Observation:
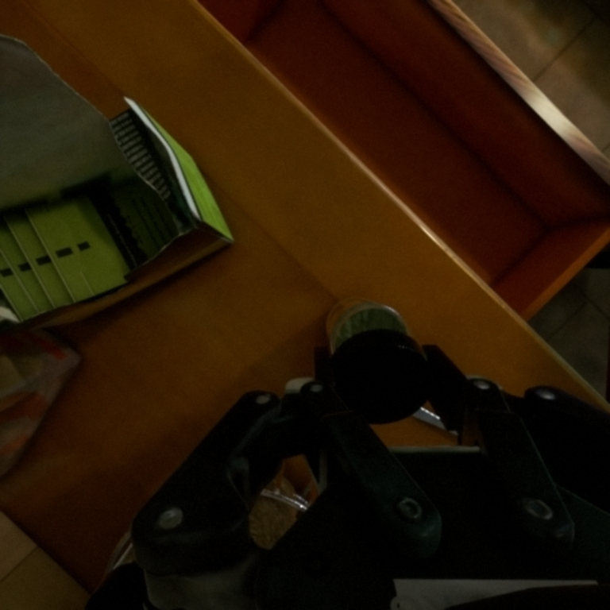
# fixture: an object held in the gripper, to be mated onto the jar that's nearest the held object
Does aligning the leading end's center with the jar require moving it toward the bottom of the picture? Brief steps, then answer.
Leading end at [376, 369], jar at [371, 343]
Gap along the axis ≈ 22.2 mm
Pushed straight on, it lands at [369, 359]
Its miss has a component of 15.7 px toward the bottom of the picture
Scale that way ≈ 1.89 px/mm
Offset = 15.7 / 1.89 = 8.3 mm
So: No
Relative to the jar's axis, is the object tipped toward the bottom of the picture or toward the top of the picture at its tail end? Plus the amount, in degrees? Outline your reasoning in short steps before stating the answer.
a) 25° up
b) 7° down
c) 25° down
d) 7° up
Leading end at [376, 369]
10 mm back along its center line: [380, 384]
If it were straight, that would be at [380, 375]
The difference has a component of 9.6 px toward the bottom of the picture
At about 2.27 px/mm, that's 9.6 / 2.27 = 4.2 mm
Its tail end leans asin(4.2 / 10) = 25° that way, so its leading end points toward the top of the picture
So: c
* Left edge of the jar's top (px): [336, 343]
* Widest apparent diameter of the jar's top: 72 px
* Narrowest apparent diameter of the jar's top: 69 px
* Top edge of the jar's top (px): [372, 308]
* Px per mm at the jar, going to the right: 1.9
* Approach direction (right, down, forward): [0.03, -0.06, 1.00]
